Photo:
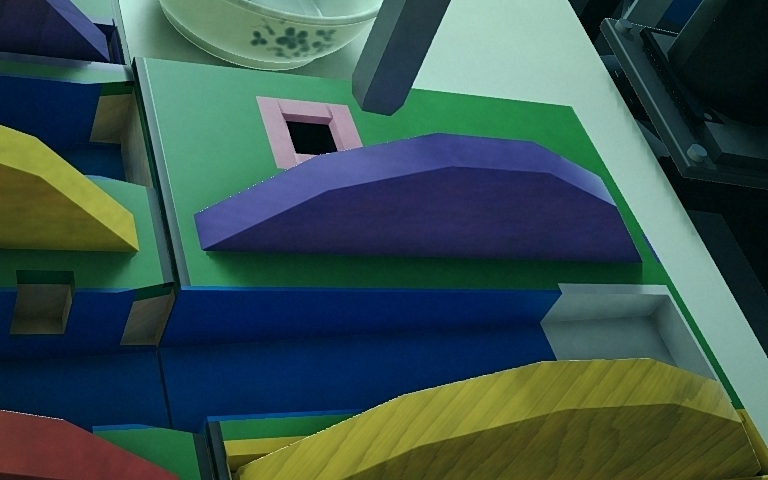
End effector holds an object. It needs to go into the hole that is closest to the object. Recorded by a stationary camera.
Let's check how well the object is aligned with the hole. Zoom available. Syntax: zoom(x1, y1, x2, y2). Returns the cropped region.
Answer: zoom(220, 20, 480, 280)
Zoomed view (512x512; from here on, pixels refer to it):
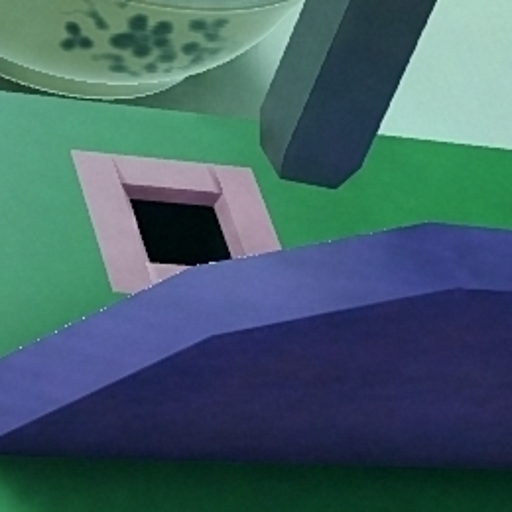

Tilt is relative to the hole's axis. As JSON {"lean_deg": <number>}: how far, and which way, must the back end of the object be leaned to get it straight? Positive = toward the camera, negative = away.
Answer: {"lean_deg": 11.8}

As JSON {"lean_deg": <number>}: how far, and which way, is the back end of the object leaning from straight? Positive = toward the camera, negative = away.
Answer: {"lean_deg": -11.8}

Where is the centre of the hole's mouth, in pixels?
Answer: (185, 226)

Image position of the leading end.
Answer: (297, 168)

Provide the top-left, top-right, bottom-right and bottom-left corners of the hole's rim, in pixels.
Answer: (125, 186), (220, 195), (246, 267), (148, 259)

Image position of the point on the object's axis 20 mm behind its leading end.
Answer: (363, 15)

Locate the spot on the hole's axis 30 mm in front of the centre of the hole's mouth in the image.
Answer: (272, 28)

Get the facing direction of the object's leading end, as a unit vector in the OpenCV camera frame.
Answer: [-0.37, 0.78, 0.50]

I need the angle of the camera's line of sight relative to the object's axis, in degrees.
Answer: 66.7 degrees

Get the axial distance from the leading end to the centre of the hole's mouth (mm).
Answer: 13.9 mm

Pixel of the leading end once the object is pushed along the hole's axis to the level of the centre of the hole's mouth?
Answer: (256, 254)
